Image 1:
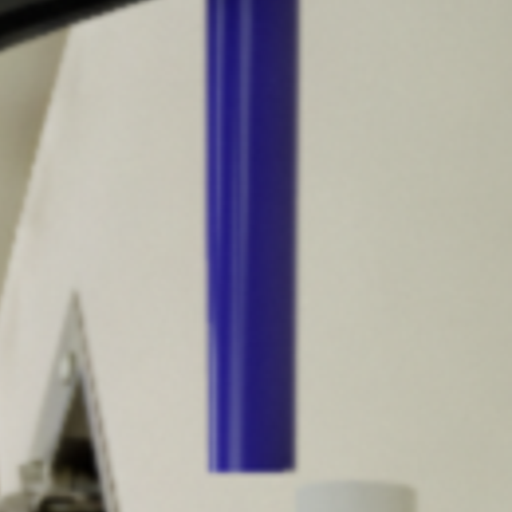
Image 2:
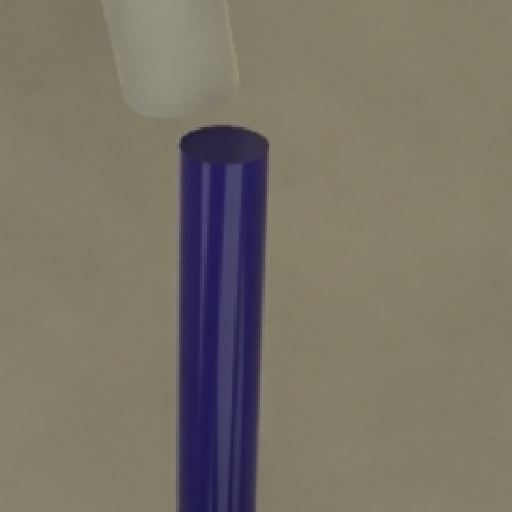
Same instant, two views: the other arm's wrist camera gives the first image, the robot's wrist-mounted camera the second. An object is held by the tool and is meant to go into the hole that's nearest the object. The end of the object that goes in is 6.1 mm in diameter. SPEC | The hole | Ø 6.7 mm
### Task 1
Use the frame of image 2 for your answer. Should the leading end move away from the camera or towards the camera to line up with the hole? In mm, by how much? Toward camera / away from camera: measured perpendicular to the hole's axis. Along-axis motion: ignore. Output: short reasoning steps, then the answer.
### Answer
Image 2: leading end at (224, 144), hole at (182, 87)
Image 1: leading end at (252, 471), hole at (356, 490)
Let g be the gap along the axis, d the offset away from image 2's camera, and s the offset to the right in image 2
s ≈ 2.1 mm
In image 2 it looks 4.2 mm out along the axis: 0.89 g - 0.46 d + 0.01 s = 4.2
In image 1 it looks -7.0 mm across the axis (right is positive): 0.96 d - 0.29 s = -7.0
Solving: g = 1.3 mm, d = -6.7 mm
=> Away, 6.7 mm
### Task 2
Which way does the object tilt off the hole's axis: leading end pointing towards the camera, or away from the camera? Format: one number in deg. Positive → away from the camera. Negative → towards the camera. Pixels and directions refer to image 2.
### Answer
4
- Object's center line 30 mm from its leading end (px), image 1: (252, 43)
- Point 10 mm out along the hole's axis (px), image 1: (359, 348)
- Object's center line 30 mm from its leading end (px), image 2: (216, 491)
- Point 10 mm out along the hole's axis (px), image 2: (205, 205)
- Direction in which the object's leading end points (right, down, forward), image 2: [0.03, -0.86, -0.50]
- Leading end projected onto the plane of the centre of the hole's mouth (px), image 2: (221, 128)
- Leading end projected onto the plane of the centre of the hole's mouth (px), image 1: (252, 489)
